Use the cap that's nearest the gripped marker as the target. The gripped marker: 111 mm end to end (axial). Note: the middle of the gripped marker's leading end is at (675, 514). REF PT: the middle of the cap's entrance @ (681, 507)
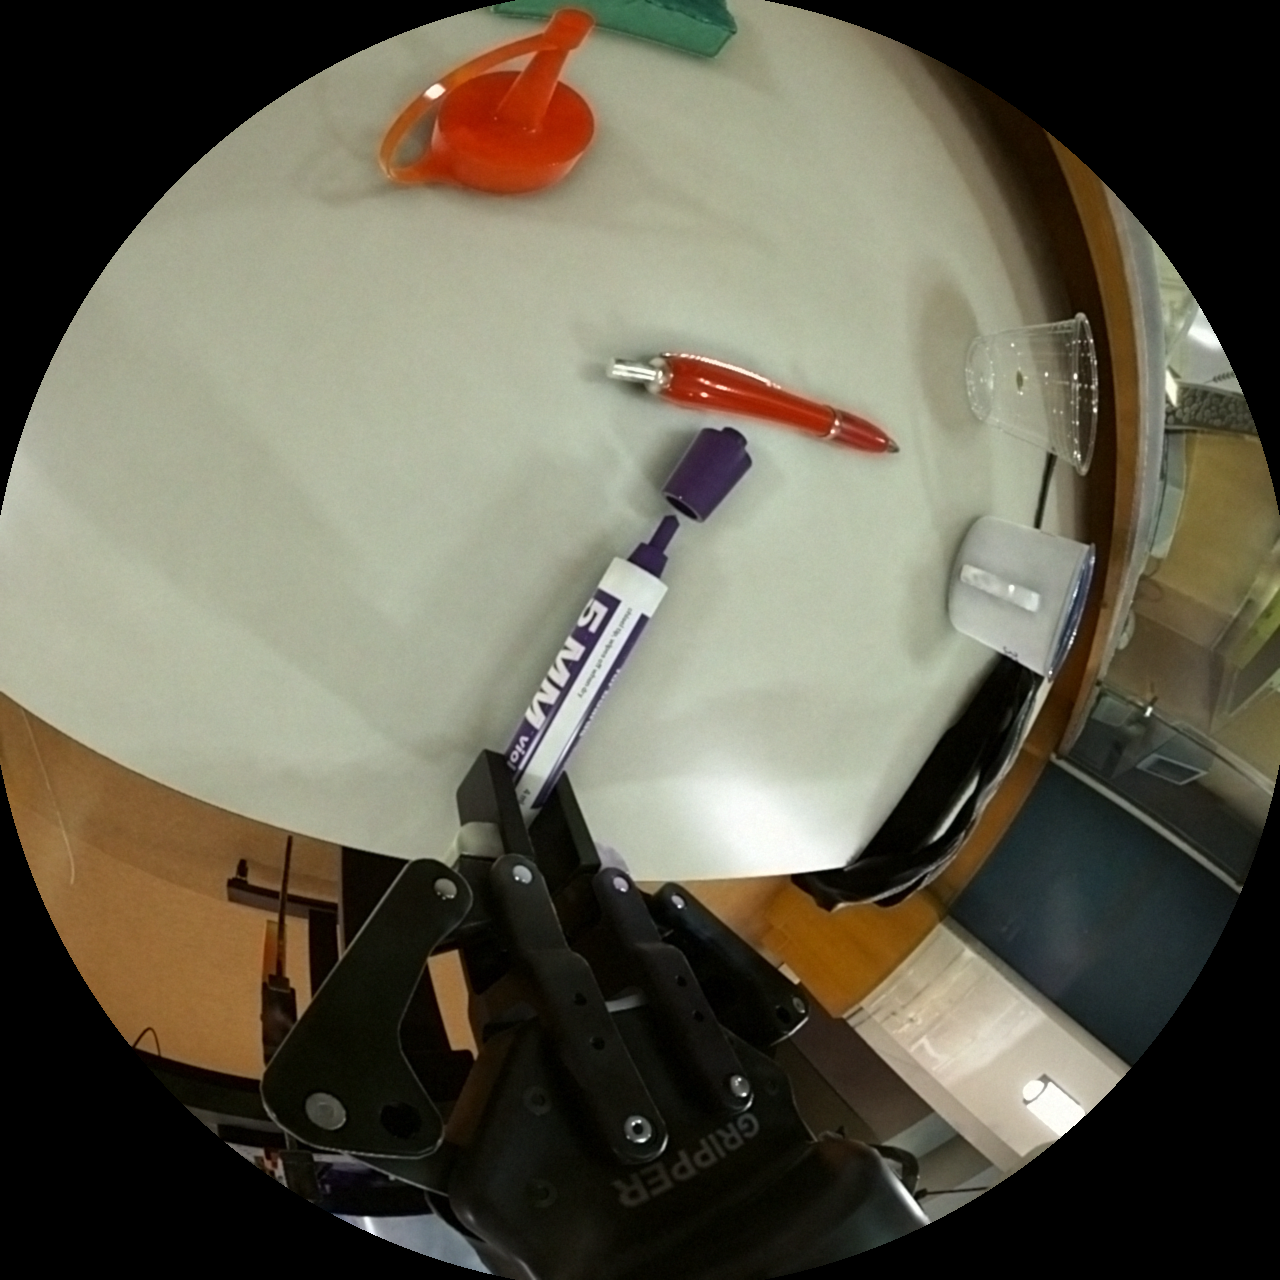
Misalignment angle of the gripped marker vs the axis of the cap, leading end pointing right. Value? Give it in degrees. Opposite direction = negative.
-5
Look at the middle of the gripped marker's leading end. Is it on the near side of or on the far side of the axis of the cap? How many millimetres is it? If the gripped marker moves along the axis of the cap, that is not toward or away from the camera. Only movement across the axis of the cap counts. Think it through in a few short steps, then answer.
Leading end at (675, 514), cap at (681, 507)
Gap along the axis ≈ 3.6 mm
Pushed straight in, it lands at (683, 504)
Its miss has a component of 3.1 px to the near side
Scale that way ≈ 0.81 px/mm
Offset = 3.1 / 0.81 = 3.8 mm
Answer: Near side, 3.8 mm
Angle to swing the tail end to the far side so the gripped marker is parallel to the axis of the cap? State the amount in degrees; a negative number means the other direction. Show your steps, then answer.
If it were straight, the gripped marker would be seen about 78° from end-on
It's seen about 76° from end-on
Its tail end leans 78 - 76 = 2° to the near side, so its leading end points to the far side
Answer: 2
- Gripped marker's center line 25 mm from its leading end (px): (630, 590)
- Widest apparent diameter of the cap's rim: 38 px
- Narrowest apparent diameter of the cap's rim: 9 px
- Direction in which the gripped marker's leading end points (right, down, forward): [0.50, -0.86, -0.04]
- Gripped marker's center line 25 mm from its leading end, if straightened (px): (623, 586)
